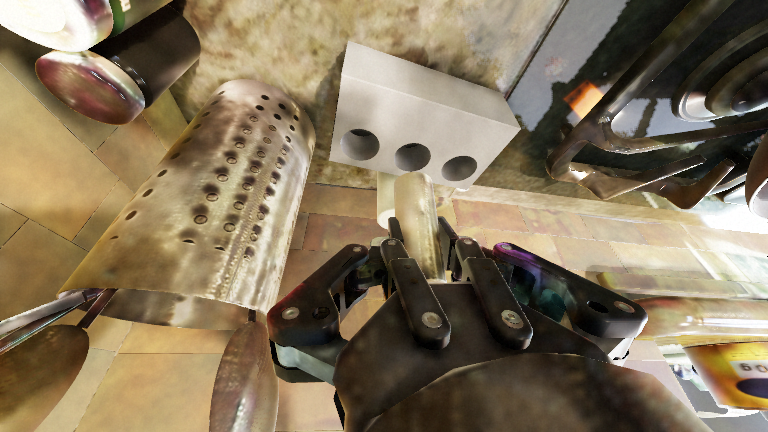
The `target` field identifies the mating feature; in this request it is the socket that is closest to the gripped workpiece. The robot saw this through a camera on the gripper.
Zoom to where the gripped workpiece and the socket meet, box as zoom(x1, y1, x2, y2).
zoom(320, 120, 500, 300)
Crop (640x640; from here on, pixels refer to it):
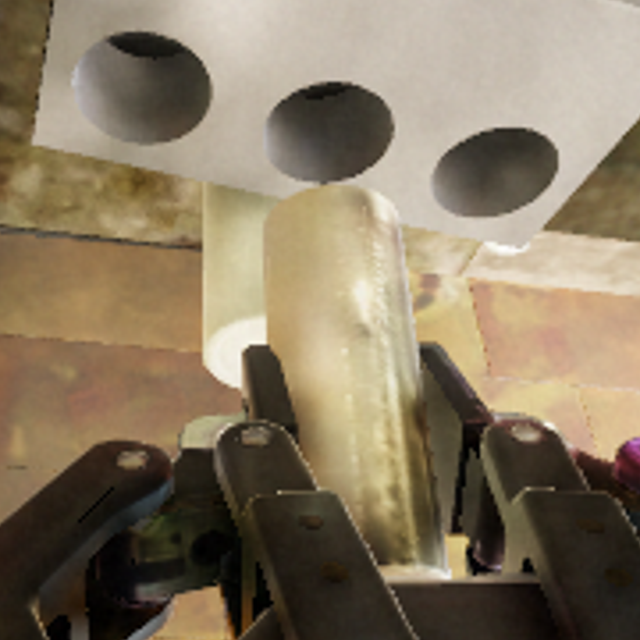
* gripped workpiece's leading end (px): (329, 227)
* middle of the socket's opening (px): (327, 135)
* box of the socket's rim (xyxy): [262, 82, 394, 183]
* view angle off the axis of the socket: 42°
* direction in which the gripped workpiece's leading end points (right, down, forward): [-0.01, -0.86, 0.51]
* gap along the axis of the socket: 31.7 mm
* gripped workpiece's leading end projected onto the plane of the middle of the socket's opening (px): (319, 129)
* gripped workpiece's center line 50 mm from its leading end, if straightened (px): (349, 428)
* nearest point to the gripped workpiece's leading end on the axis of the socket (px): (338, 233)

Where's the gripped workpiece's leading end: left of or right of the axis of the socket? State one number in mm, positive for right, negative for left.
-1.7

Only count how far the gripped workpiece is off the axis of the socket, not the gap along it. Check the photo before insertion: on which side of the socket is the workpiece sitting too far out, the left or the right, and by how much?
The left, 1.7 mm

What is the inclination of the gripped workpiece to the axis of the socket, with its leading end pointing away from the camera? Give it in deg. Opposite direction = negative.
-4

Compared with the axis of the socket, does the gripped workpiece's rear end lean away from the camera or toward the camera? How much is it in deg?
away, 4°

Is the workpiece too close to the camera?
Yes.

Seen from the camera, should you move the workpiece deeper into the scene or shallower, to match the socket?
Deeper
